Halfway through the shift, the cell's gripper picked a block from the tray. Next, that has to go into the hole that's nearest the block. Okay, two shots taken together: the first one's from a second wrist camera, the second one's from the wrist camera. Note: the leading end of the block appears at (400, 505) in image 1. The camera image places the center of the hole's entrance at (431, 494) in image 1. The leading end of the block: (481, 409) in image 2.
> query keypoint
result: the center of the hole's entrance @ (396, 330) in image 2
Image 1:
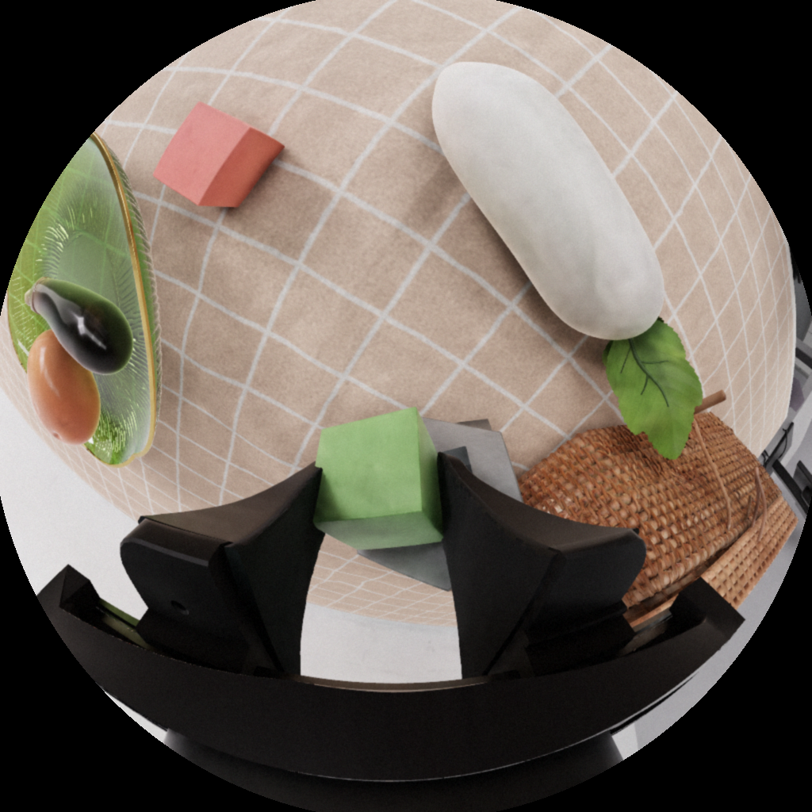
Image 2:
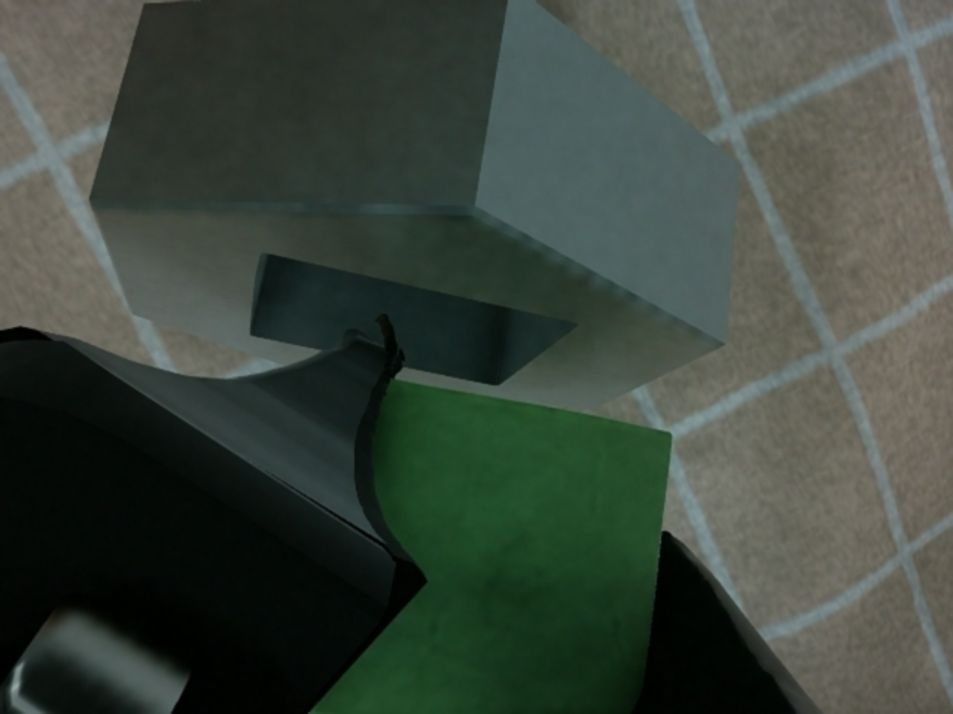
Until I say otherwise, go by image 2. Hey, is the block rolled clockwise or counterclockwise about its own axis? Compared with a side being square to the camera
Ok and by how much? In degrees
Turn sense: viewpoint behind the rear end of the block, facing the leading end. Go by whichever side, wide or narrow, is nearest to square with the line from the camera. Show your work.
Across its leading end, its midline runs from (340, 382) to (610, 435)
Square to the camera, that would run from (340, 388) to (622, 431)
So it's rolled about 16° clockwise
Final answer: 16° clockwise

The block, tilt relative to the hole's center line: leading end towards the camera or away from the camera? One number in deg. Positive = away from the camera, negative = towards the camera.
-5

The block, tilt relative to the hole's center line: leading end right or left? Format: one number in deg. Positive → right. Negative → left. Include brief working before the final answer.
Leading end at (481, 409)
30 mm back along its center line: (442, 664)
If it were straight, that would be at (442, 666)
The difference has a component of 0.4 px right
At about 8.73 px/mm, that's 0.4 / 8.73 = 0.0 mm
Its rear end leans asin(0.0 / 30) = 0° that way
Final answer: 0

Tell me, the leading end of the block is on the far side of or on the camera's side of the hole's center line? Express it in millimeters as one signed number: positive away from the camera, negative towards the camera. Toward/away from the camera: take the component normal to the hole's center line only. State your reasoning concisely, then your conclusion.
Image 2: leading end at (481, 409), hole at (396, 330)
Image 1: leading end at (400, 505), hole at (431, 494)
Let g be the gap along the axis, d the offset away from image 2's camera, and s the offset to the right in image 2
s ≈ 11.9 mm
In image 2 it looks 7.8 mm out along the axis: 0.96 g + 0.28 d - 0.01 s = 7.8
In image 1 it looks 3.3 mm out along the axis: 0.37 g + 0.9 d + 0.23 s = 3.3
Solving: g = 9.2 mm, d = -3.1 mm
Final answer: -3.1

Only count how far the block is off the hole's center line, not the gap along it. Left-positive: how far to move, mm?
11.9 mm

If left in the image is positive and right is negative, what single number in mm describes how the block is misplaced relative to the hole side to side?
-11.9 mm
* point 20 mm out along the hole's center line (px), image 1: (419, 476)
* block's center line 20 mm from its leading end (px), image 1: (380, 483)
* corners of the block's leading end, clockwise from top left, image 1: (361, 473), (440, 459), (449, 541), (357, 550)
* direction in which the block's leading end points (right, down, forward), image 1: [0.31, 0.62, 0.72]
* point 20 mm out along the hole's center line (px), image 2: (369, 485)
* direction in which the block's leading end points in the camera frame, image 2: [0.15, -0.97, 0.19]
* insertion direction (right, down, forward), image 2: [0.15, -0.95, 0.27]
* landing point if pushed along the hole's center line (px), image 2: (491, 338)
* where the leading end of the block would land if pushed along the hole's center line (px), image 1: (407, 510)

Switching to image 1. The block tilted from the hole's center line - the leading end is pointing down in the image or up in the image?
down

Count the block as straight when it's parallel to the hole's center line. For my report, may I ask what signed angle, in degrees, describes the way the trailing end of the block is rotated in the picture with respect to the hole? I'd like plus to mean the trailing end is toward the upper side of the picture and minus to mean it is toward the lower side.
+4°
